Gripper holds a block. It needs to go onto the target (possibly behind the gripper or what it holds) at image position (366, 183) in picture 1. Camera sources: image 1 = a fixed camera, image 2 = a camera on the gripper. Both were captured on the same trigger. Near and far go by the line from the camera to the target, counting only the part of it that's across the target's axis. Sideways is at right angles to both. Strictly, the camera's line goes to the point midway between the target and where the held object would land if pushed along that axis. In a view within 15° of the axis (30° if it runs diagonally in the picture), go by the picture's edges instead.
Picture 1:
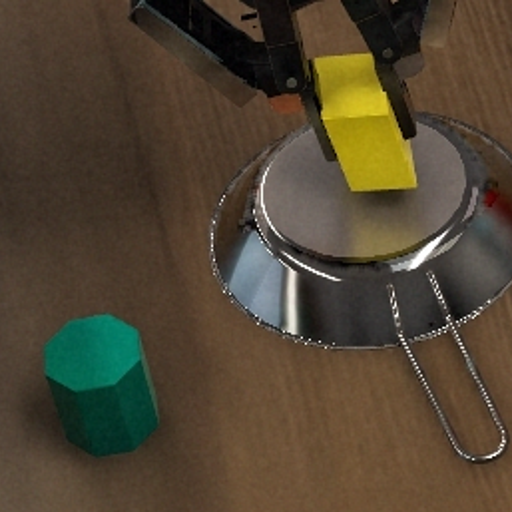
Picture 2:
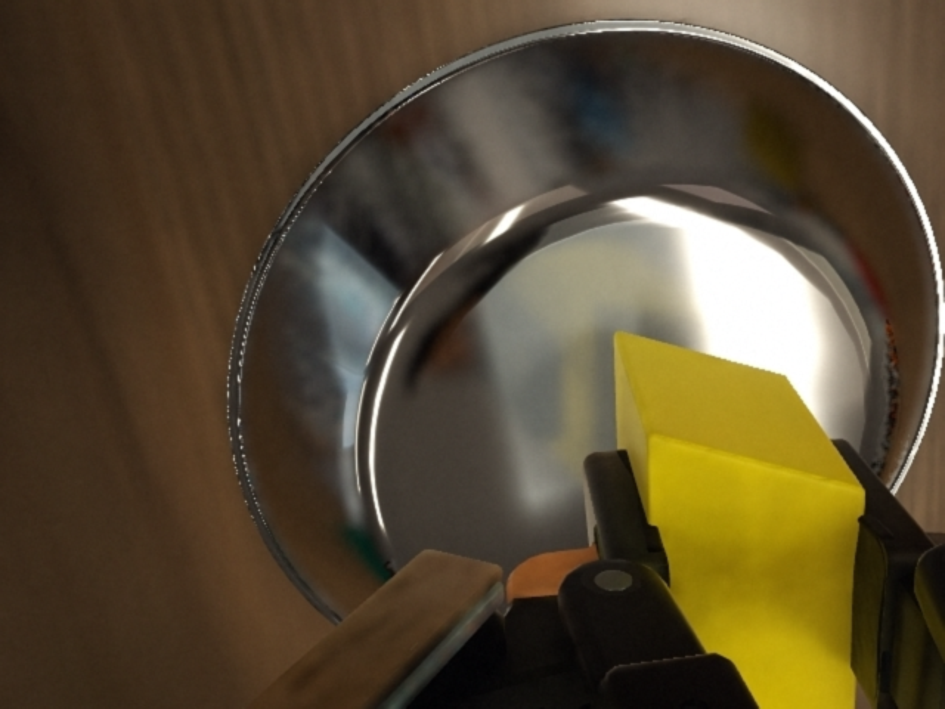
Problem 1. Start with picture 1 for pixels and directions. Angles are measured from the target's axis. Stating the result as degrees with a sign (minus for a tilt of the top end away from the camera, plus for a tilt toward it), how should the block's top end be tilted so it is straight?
+4°

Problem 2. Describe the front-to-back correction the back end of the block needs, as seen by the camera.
Leaning toward the camera

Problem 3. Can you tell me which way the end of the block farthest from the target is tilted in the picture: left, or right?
Left

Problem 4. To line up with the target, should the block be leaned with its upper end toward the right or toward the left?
Its upper end should be leaned toward the right.

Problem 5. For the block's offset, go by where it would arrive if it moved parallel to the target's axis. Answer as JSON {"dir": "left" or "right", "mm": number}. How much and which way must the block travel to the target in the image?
{"dir": "left", "mm": 7.0}

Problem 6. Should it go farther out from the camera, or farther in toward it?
Farther in toward the camera, 2.5 mm.

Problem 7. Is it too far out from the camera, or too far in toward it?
Too far out from the camera, 2.5 mm.

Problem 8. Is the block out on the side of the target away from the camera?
Yes
